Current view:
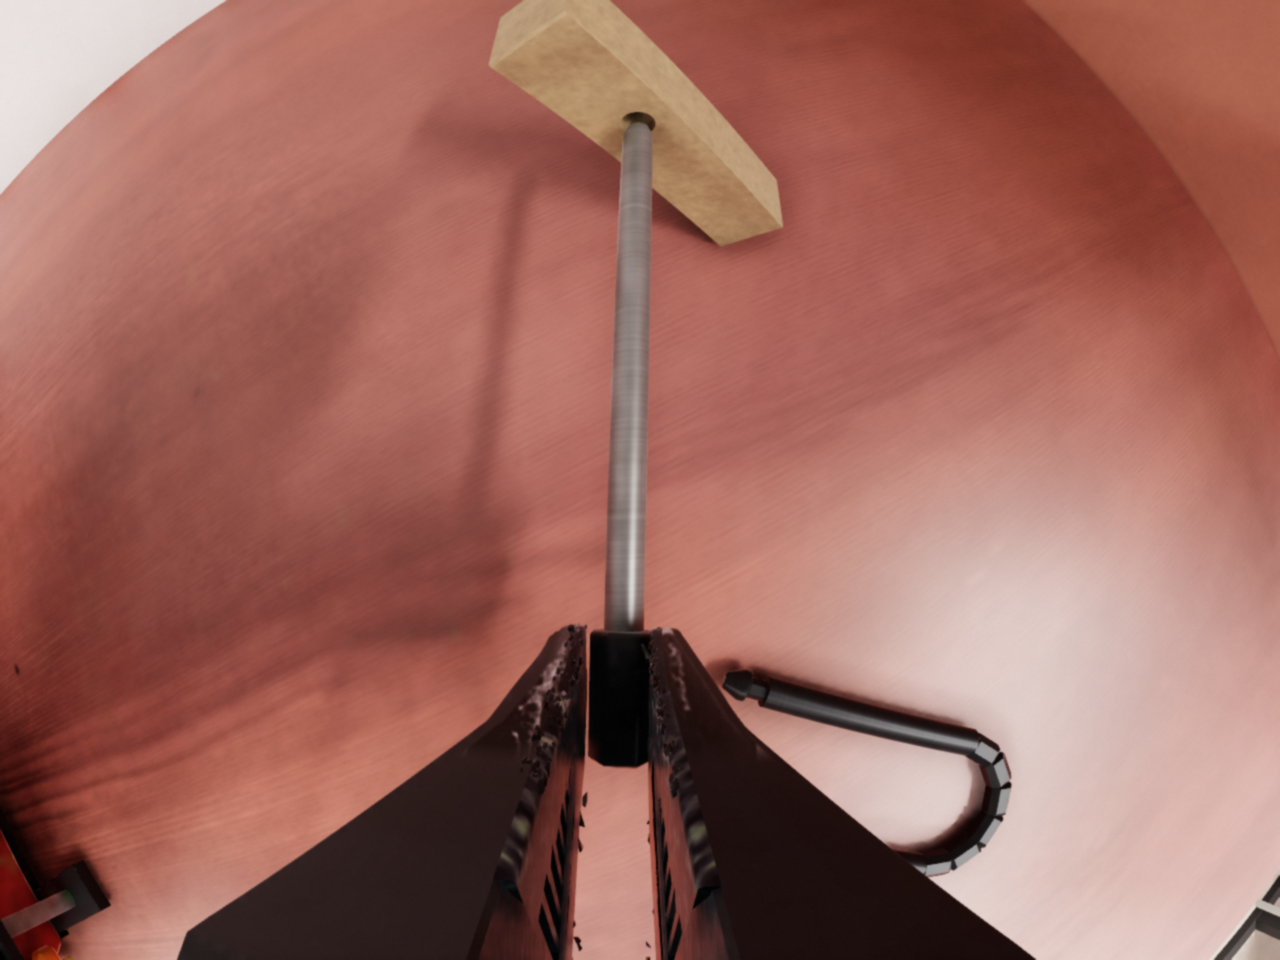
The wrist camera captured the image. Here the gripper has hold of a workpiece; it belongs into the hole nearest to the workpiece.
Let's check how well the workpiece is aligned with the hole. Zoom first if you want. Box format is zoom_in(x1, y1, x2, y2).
zoom_in(560, 70, 710, 220)
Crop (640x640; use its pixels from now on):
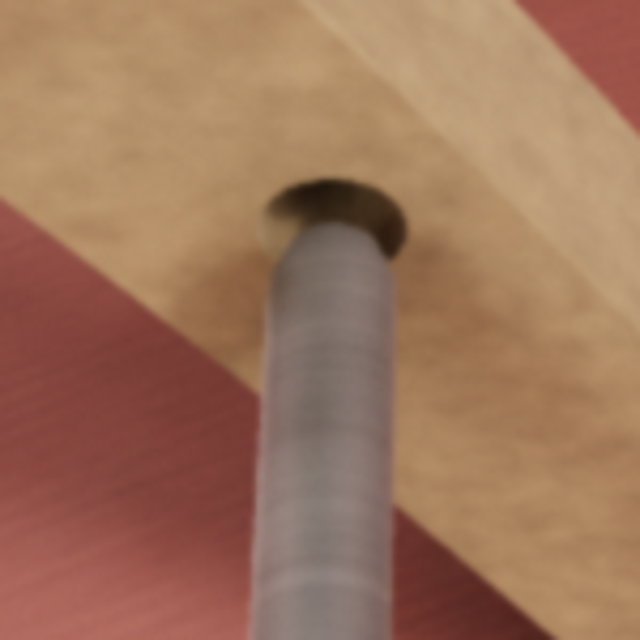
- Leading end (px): (333, 251)
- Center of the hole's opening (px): (332, 229)
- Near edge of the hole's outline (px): (332, 179)
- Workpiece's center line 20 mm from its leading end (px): (324, 520)
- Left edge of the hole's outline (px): (256, 230)
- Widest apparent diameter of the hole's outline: 152 px
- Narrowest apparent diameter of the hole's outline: 99 px
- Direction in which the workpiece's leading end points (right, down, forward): [0.02, -0.98, 0.18]
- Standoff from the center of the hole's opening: 0.34 cm
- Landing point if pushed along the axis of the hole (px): (333, 210)
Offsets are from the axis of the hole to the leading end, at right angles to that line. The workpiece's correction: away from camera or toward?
Away from the camera.
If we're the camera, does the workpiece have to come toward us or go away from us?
away from us
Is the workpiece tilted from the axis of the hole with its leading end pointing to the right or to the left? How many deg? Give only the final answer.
Right, 1 deg
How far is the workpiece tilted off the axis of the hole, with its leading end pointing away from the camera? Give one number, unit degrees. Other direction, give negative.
1
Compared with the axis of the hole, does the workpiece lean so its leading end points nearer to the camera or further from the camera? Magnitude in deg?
Further, 1 deg
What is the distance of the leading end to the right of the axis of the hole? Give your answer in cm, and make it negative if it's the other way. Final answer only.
0.01
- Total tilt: 2 deg
